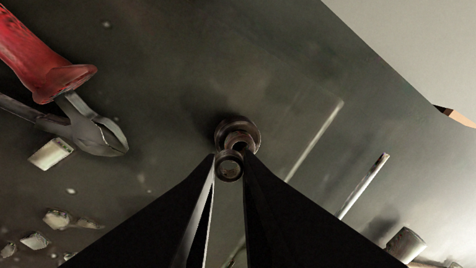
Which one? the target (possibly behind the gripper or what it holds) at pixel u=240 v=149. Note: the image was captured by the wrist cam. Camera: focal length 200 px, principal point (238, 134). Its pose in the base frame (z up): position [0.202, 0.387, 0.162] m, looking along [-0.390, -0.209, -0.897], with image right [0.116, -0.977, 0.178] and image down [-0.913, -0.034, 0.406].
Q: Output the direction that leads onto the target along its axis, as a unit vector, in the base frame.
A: [0.00, 0.00, -1.00]
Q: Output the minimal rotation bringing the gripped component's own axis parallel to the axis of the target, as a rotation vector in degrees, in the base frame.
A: [9, -4, 0]
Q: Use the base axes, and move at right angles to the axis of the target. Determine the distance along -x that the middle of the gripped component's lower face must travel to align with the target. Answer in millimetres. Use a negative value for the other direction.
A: -0.9
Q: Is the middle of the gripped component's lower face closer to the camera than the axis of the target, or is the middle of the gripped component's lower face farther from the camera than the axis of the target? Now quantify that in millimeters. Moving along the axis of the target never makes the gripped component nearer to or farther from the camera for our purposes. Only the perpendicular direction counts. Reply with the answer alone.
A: Closer, 2.5 mm
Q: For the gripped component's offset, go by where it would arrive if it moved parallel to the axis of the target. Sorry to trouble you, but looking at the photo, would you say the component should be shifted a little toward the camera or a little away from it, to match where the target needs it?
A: away
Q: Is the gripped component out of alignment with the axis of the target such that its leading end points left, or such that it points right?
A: Right
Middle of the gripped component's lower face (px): (229, 161)
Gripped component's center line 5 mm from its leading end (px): (229, 166)
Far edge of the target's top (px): (244, 161)
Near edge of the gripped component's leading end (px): (224, 148)
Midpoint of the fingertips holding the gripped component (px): (229, 161)
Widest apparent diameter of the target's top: 31 px
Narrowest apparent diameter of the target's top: 27 px
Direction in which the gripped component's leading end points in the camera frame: [-0.04, -0.33, 0.94]
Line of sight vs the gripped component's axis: 27°
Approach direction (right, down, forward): [-0.18, -0.41, 0.90]
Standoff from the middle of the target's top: 12.7 mm
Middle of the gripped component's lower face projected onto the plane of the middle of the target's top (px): (226, 150)
